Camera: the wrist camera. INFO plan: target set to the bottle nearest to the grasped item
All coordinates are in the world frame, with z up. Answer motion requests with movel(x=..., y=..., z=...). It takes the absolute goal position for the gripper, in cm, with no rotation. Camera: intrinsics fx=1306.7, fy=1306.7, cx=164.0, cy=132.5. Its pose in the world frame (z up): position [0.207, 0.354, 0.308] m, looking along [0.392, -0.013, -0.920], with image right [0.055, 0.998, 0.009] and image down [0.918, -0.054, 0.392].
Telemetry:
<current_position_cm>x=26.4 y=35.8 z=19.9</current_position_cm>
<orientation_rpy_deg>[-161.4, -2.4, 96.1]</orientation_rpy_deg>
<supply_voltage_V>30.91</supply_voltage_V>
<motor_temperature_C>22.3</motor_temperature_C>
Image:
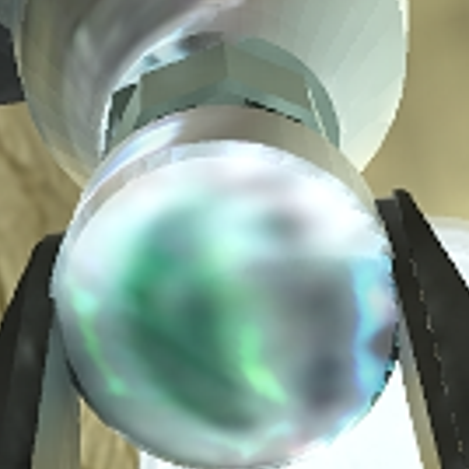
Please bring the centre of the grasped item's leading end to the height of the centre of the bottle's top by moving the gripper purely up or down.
movel(x=26.4, y=35.8, z=18.3)
